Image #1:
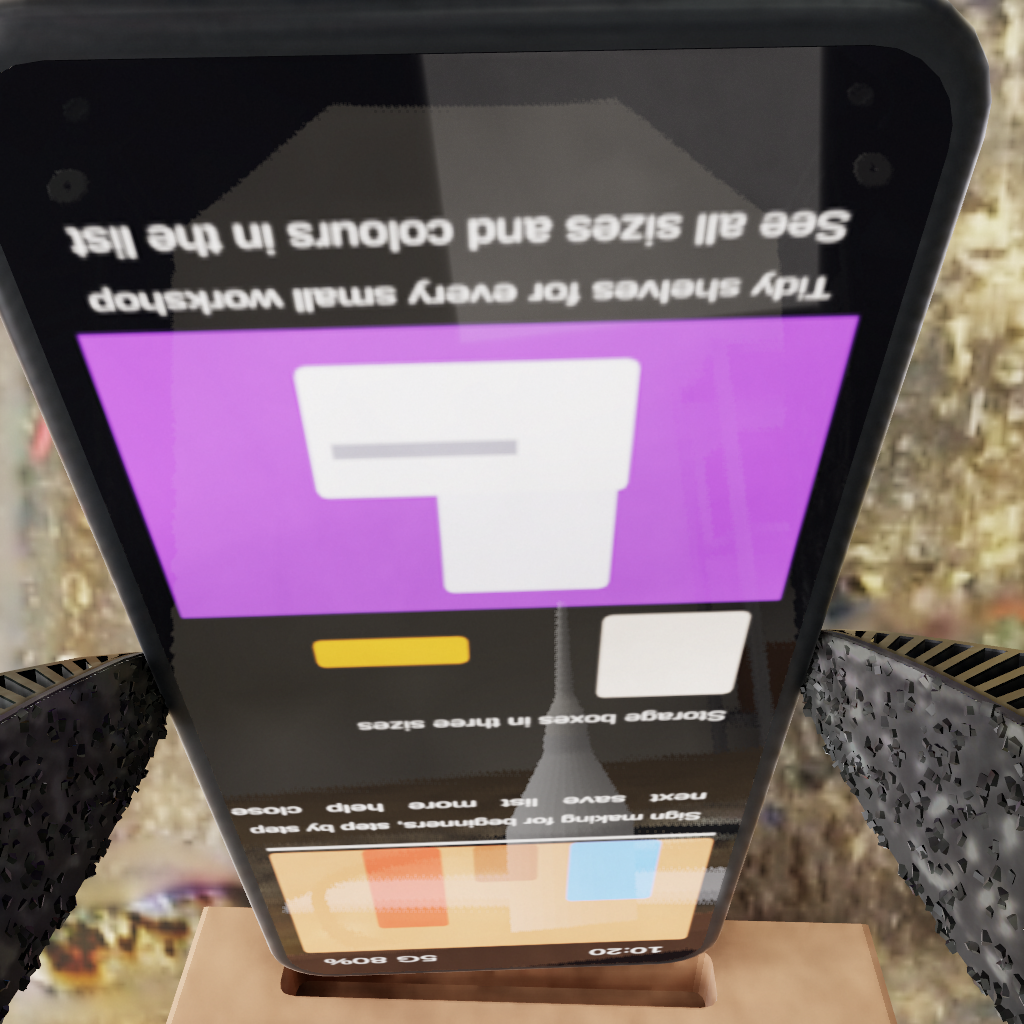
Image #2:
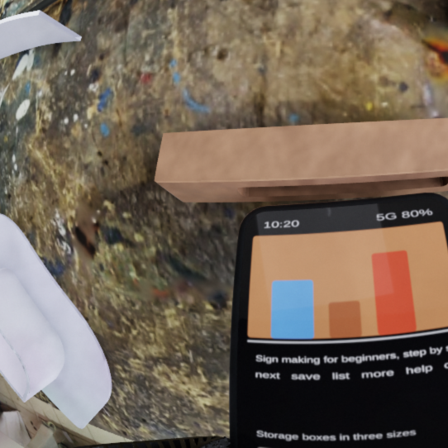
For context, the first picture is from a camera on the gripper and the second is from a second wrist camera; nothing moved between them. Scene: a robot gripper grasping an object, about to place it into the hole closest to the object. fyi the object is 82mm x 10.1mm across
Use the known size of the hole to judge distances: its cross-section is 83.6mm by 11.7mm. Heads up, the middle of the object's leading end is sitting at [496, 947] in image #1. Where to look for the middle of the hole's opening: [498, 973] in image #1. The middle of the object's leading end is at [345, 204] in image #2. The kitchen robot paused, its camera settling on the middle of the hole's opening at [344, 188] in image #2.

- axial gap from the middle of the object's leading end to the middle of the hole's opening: 6 mm
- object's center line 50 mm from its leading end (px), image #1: [491, 816]

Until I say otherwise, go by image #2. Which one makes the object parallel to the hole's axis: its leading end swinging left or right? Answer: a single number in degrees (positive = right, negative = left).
0

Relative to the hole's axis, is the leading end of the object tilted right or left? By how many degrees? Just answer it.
0°
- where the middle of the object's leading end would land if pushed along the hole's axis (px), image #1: [497, 965]
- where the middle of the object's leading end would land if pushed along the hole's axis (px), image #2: [345, 189]

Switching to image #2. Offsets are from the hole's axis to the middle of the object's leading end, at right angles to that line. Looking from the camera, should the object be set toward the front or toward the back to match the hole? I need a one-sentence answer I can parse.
It should be set toward the front.

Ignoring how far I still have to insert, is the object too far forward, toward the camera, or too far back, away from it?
It's too far back.
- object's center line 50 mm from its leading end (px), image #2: [353, 336]
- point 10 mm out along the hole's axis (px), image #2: [345, 213]

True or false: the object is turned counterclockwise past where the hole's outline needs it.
True

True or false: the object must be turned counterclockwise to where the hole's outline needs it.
False
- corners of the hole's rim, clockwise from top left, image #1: [290, 939], [710, 951], [719, 1008], [277, 995]

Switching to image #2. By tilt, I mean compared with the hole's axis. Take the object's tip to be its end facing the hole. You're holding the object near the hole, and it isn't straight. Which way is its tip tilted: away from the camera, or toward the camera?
away

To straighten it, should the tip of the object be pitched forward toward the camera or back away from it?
The tip should be pitched forward toward the camera.
